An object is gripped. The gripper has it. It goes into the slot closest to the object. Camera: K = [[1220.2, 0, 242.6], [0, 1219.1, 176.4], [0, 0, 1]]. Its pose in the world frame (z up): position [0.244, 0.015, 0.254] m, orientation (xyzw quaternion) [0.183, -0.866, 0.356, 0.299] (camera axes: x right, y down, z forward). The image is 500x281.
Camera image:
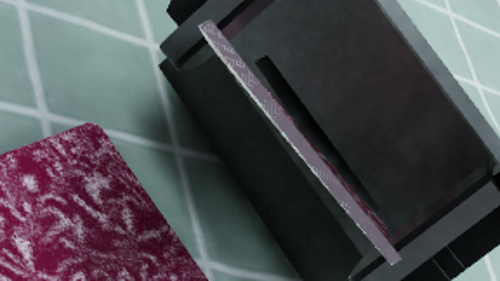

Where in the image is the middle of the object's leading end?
(308, 144)
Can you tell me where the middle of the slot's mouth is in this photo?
(324, 148)
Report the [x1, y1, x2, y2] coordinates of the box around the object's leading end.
[233, 65, 384, 223]
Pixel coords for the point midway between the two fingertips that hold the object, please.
(280, 161)
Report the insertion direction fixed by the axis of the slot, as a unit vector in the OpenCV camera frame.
[0.32, -0.11, 0.94]
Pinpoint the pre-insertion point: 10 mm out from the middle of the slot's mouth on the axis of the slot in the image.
(314, 151)
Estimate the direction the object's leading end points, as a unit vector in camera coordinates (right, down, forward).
[0.07, -0.02, 1.00]
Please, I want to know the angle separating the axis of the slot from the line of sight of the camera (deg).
16
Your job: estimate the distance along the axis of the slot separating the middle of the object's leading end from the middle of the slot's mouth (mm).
12.2
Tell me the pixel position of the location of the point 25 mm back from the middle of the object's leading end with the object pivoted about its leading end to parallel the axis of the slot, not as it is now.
(279, 153)
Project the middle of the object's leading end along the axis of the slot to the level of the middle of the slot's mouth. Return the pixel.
(320, 140)
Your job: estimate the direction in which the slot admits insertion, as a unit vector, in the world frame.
[-0.55, -0.79, -0.27]
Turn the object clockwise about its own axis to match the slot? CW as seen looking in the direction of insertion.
Yes
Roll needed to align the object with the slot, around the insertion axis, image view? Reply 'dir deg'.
cw 4
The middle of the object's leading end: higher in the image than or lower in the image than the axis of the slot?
Higher
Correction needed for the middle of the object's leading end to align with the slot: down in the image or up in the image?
Down
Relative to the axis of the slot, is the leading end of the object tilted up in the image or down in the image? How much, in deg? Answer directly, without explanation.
0°
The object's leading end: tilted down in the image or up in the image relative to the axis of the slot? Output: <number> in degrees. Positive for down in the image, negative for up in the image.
0
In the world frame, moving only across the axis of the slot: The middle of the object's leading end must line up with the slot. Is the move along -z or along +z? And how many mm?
0.4 mm -z
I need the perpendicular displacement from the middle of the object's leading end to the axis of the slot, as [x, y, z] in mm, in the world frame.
[-1.9, 1.4, -0.4]
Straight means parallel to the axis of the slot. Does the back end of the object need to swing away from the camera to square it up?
Yes
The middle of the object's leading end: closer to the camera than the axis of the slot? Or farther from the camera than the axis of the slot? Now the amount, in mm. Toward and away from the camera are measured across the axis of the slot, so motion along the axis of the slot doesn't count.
0.3 mm farther
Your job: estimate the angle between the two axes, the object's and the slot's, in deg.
16
